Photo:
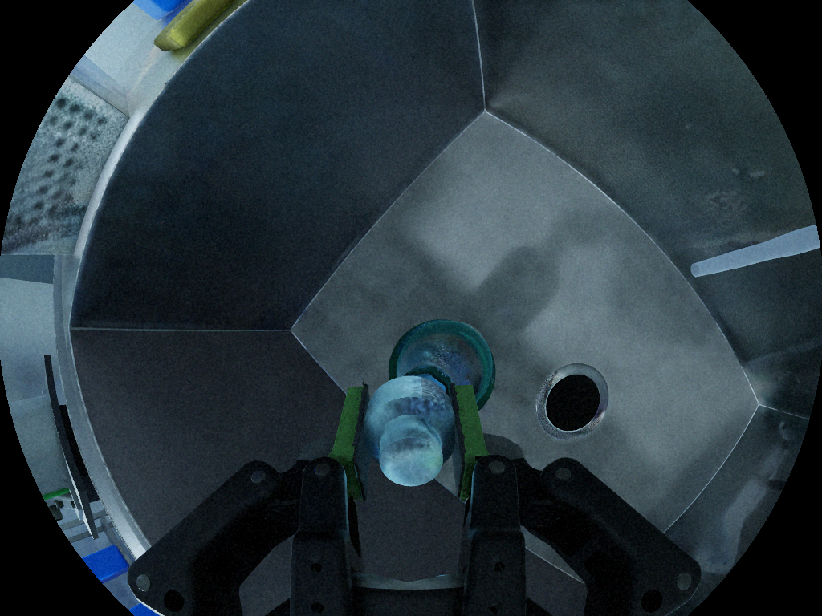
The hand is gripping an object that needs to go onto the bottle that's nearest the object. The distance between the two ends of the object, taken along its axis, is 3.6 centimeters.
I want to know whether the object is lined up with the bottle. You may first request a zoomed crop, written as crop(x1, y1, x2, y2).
crop(330, 340, 500, 510)
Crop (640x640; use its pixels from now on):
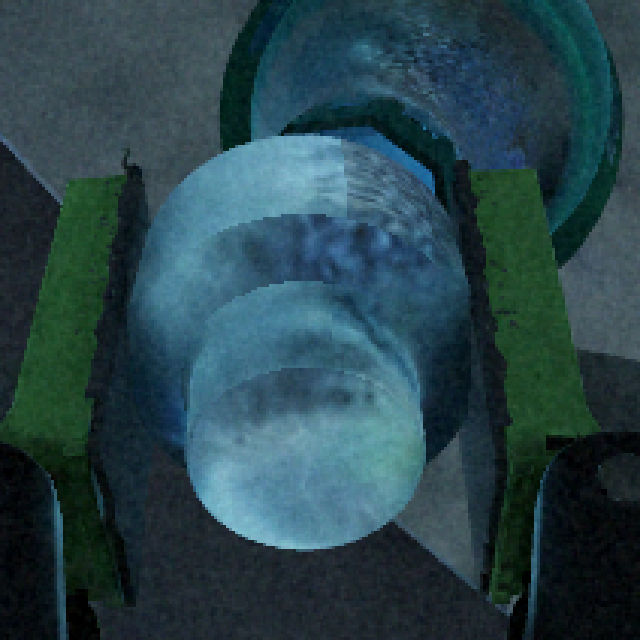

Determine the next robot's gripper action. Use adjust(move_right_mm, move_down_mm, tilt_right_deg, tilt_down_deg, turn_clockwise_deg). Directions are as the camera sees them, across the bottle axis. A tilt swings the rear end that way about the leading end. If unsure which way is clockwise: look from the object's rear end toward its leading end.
adjust(-0.2, -0.5, -14, -8, 0)

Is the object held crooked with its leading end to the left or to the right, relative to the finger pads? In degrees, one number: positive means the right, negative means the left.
-1.2
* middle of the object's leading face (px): x=301, y=279
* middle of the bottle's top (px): x=344, y=220
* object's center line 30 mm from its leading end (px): x=304, y=430
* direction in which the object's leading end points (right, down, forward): [-0.01, -0.08, 1.00]
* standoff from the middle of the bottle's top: 24.5 mm
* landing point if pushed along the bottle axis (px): x=345, y=223
